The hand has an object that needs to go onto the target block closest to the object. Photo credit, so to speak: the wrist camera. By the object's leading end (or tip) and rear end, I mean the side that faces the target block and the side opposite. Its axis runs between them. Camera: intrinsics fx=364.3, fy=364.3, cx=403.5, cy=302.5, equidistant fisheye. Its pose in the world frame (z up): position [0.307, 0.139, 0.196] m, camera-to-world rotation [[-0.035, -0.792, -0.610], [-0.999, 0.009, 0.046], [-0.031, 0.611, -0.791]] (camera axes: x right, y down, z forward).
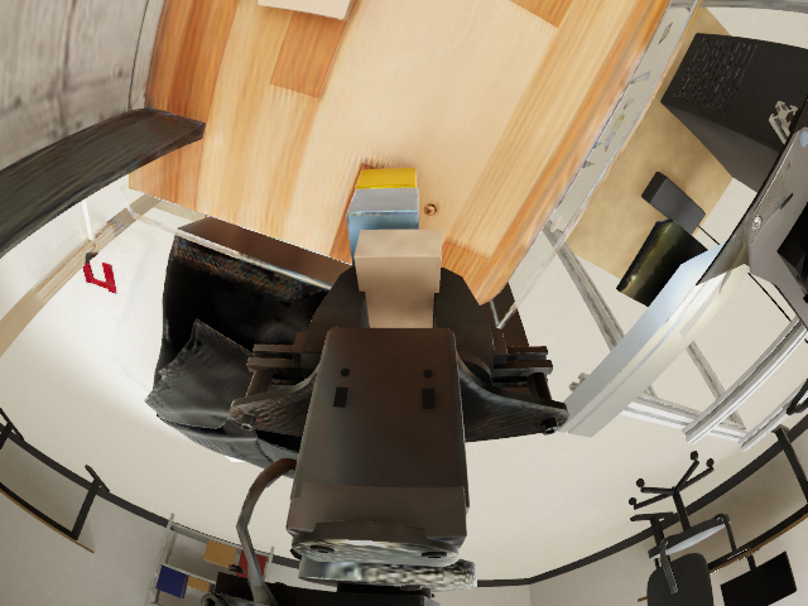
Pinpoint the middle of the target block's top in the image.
[386, 276]

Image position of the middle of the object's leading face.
[402, 286]

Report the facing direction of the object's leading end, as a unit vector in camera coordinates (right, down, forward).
[0.03, -0.75, 0.66]

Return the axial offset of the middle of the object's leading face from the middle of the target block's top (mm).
7.0 mm

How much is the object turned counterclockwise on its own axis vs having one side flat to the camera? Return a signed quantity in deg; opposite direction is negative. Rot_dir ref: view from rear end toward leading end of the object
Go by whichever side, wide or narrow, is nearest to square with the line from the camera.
+3

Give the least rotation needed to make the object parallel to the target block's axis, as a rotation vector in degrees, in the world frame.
[0, 11, 0]

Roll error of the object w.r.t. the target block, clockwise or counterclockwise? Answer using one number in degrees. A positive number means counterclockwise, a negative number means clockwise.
-1

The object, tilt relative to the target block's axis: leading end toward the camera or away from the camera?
toward

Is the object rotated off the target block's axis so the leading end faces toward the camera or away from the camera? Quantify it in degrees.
toward, 11 deg

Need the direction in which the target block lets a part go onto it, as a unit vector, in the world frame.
[0.00, 0.00, -1.00]
